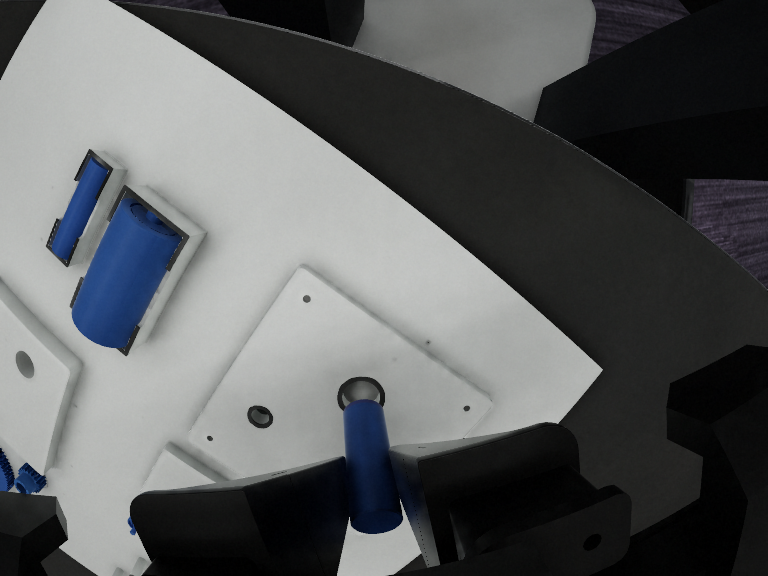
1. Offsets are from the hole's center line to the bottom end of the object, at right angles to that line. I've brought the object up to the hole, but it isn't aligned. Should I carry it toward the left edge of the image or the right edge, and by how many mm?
The left edge, 0.7 mm
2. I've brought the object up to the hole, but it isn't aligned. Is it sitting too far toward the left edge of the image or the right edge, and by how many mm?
The right edge, 0.7 mm
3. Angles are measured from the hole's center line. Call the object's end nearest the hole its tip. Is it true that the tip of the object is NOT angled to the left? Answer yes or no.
no
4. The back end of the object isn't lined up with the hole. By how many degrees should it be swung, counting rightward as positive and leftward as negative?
-3°
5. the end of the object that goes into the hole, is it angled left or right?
left
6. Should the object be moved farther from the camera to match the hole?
Yes
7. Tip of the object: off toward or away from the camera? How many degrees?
Toward, 14°
